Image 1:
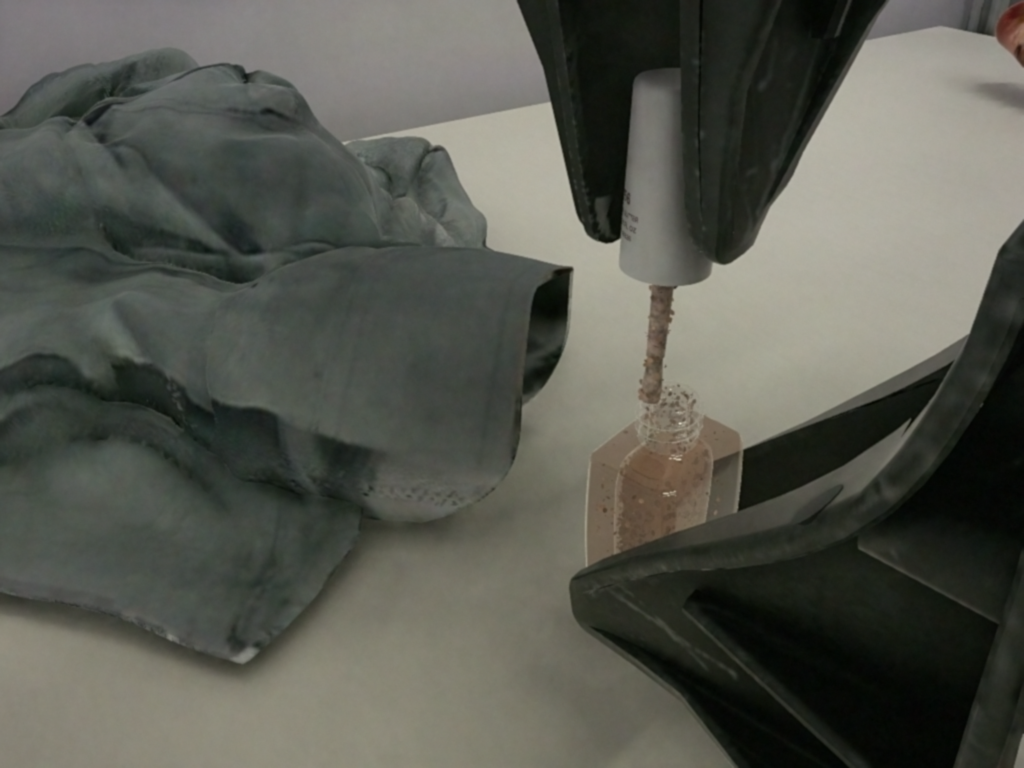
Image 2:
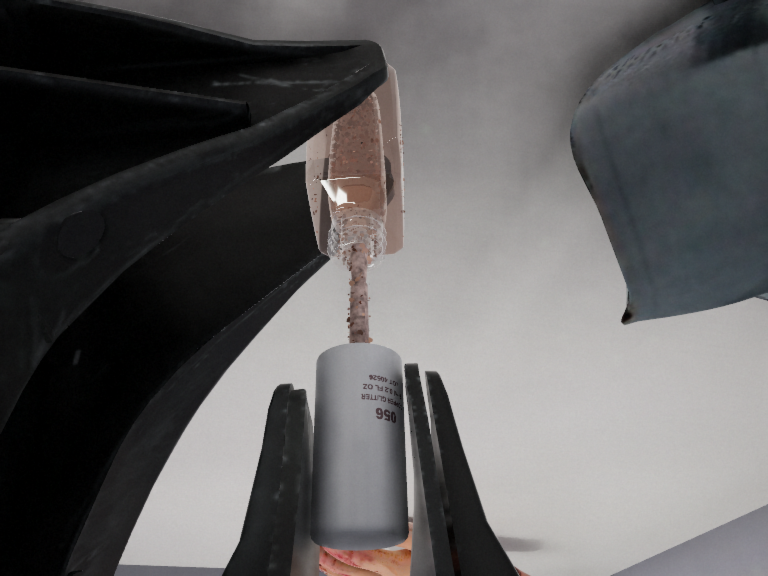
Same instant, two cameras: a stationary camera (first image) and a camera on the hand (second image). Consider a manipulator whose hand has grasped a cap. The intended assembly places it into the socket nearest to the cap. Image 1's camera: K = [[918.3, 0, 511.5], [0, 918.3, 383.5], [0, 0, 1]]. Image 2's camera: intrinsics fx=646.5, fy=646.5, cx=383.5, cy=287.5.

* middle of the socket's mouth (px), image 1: (670, 396)
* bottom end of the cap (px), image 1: (648, 402)
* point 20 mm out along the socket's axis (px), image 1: (677, 294)
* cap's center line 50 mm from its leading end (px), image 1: (680, 108)
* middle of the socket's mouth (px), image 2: (356, 258)
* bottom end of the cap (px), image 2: (359, 244)
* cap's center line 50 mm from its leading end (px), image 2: (360, 510)
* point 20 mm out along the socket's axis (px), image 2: (357, 343)
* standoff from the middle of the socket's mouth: 1 mm
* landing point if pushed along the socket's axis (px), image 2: (359, 240)
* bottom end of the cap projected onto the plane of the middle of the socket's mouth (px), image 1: (648, 407)

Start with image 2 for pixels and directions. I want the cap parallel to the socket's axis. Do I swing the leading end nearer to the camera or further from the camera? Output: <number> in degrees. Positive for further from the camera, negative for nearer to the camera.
3.8

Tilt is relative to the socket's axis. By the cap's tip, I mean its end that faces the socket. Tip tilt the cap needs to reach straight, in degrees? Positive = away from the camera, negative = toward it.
+3.8°

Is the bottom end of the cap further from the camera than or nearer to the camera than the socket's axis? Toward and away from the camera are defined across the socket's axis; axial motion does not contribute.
nearer

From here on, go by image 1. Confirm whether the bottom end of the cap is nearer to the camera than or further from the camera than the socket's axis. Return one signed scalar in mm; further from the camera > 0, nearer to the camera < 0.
-4
